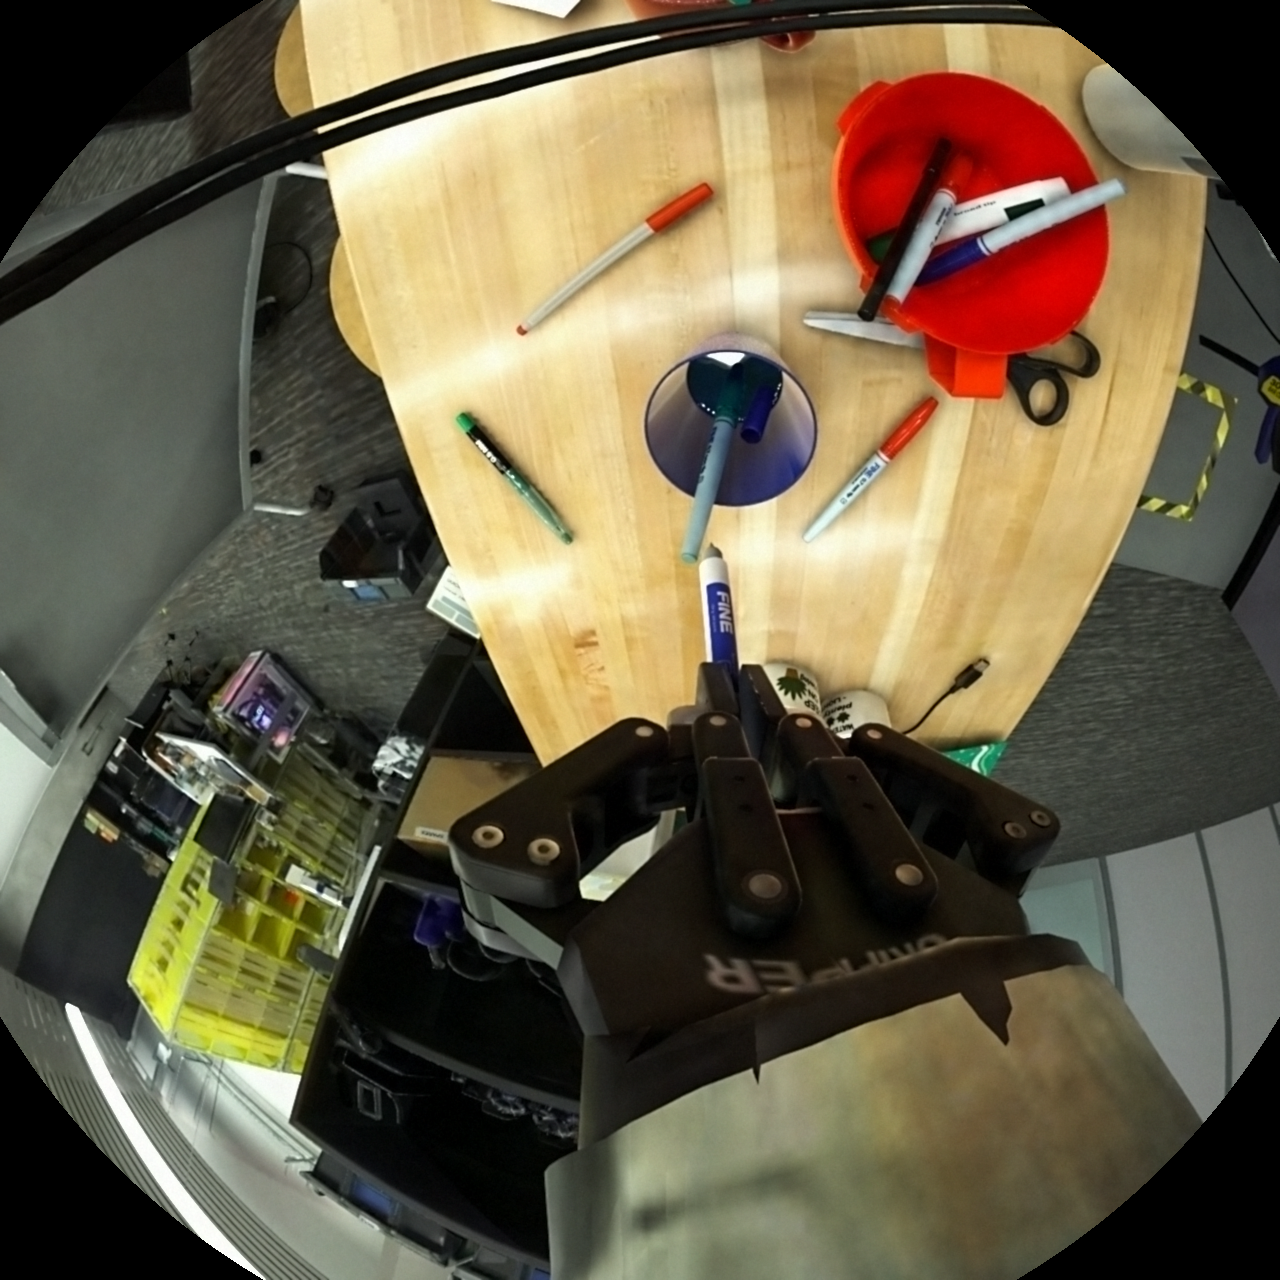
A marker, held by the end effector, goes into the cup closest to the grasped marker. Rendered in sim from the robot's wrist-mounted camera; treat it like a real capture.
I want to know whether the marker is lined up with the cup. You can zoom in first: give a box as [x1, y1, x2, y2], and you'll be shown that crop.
[480, 270, 960, 750]
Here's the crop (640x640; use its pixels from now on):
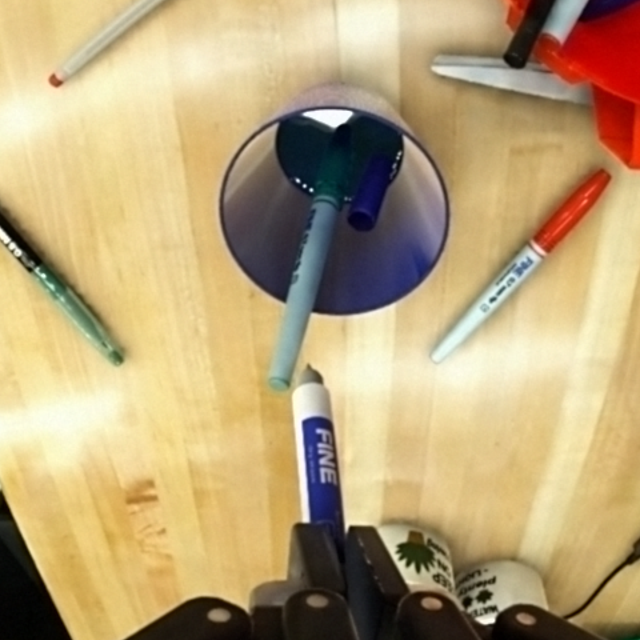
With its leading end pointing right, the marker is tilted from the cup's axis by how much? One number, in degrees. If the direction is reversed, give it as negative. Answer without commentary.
-9
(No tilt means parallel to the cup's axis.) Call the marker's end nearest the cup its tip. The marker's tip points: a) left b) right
a
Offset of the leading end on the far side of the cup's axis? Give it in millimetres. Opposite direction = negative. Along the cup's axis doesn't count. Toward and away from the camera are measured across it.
32.8
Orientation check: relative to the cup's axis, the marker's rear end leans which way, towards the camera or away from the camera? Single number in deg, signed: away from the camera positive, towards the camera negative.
7
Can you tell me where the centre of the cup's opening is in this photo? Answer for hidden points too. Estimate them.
x=333, y=217
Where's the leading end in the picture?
x=308, y=363
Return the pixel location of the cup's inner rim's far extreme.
x=323, y=312
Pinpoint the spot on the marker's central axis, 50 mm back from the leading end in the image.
x=320, y=487
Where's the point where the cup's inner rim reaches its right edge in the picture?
x=444, y=233
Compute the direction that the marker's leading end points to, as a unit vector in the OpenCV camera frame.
[0.02, -0.80, 0.60]
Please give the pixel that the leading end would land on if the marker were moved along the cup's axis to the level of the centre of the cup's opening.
x=316, y=296
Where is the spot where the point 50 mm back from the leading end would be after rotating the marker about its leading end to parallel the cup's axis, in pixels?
x=294, y=470
